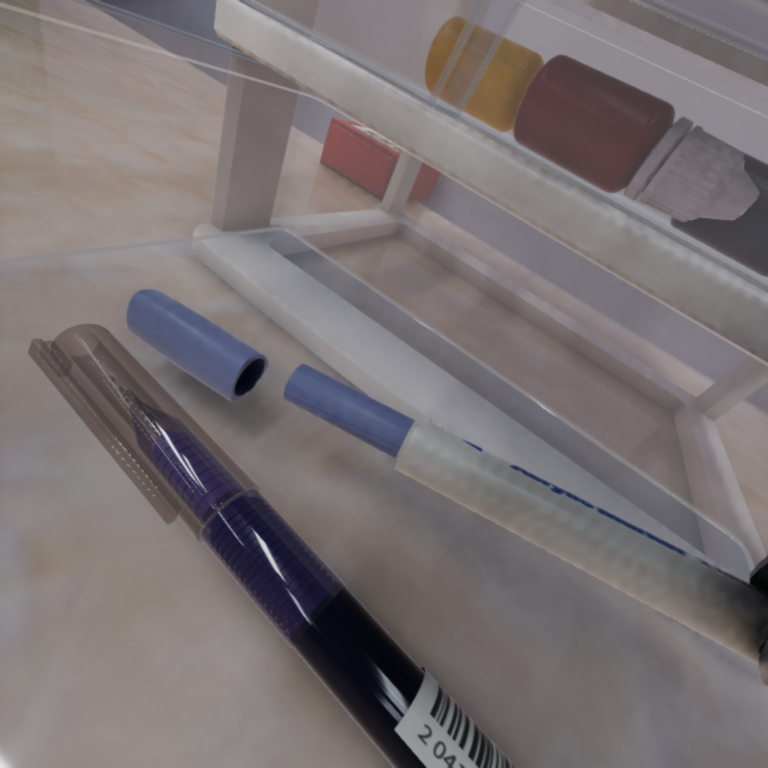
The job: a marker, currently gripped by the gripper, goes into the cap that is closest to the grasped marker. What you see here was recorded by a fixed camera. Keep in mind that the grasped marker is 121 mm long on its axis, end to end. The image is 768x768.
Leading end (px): (295, 382)
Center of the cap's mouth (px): (250, 377)
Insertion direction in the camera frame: [-0.84, -0.53, 0.09]
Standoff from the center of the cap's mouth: 9.7 mm
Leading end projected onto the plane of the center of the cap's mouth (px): (259, 359)
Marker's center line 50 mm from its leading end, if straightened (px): (491, 508)
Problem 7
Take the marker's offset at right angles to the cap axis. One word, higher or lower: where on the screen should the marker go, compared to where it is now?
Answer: lower
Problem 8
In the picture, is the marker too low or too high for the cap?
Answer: It's too high in the picture.
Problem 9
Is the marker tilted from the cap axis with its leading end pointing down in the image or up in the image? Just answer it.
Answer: Down
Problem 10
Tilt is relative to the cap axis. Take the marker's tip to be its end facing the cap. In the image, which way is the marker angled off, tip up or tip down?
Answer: Tip down
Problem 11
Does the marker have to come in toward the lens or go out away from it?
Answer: out
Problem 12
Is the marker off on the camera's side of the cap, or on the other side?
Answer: the camera's side
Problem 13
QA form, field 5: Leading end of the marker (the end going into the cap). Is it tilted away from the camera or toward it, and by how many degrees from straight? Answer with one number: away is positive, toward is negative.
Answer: 4.0°
